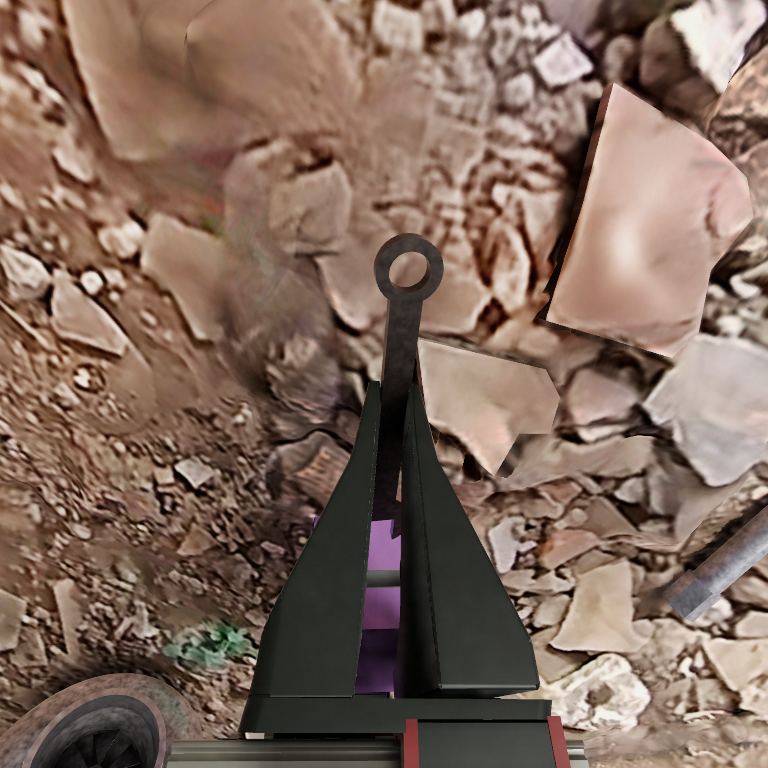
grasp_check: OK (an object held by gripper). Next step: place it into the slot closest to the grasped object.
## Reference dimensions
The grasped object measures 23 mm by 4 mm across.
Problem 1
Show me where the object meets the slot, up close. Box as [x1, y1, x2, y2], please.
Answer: [180, 290, 550, 660]
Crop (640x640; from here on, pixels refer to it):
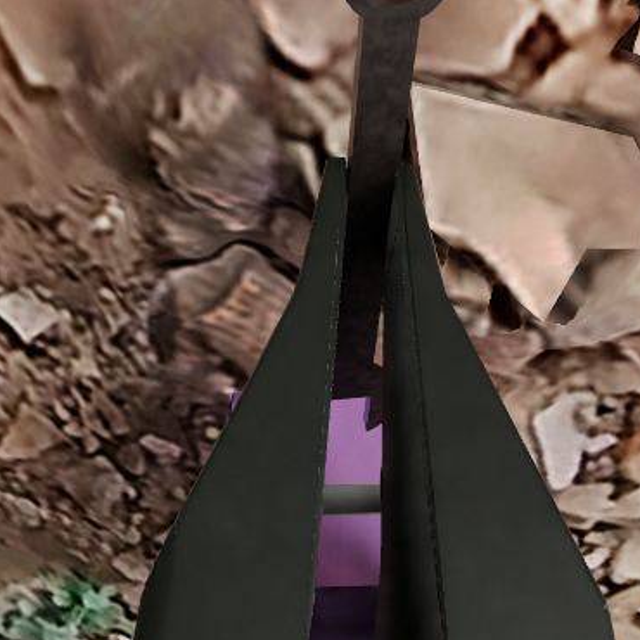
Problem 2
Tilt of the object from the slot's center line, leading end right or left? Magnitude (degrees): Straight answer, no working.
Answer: Left, 3°
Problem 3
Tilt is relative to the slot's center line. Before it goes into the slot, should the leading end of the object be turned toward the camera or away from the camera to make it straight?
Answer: toward
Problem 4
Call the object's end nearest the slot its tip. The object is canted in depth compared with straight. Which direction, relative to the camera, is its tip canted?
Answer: Away from the camera
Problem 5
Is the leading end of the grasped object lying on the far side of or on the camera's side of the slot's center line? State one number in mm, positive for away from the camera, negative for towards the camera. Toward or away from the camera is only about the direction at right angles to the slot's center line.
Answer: +0.2
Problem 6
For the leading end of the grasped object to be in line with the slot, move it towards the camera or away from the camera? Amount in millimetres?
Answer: Towards, 0.2 mm
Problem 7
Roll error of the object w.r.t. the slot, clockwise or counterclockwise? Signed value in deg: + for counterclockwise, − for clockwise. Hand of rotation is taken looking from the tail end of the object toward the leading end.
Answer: +7
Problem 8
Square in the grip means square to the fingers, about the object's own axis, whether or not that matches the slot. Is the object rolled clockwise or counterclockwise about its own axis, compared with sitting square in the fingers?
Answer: Counterclockwise
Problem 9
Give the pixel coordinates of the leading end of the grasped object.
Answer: (344, 426)
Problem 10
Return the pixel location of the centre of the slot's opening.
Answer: (332, 499)
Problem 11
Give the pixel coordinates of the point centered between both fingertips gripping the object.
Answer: (366, 201)
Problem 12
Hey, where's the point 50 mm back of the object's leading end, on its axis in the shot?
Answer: (361, 275)
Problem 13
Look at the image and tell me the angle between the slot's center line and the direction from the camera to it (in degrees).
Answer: 44°
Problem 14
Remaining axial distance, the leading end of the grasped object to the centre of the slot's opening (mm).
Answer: 22.9 mm
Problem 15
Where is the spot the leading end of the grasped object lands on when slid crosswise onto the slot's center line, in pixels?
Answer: (334, 427)
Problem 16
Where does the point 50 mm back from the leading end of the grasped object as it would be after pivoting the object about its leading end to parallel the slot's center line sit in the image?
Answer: (349, 241)
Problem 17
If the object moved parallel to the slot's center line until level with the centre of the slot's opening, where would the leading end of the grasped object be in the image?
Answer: (342, 499)
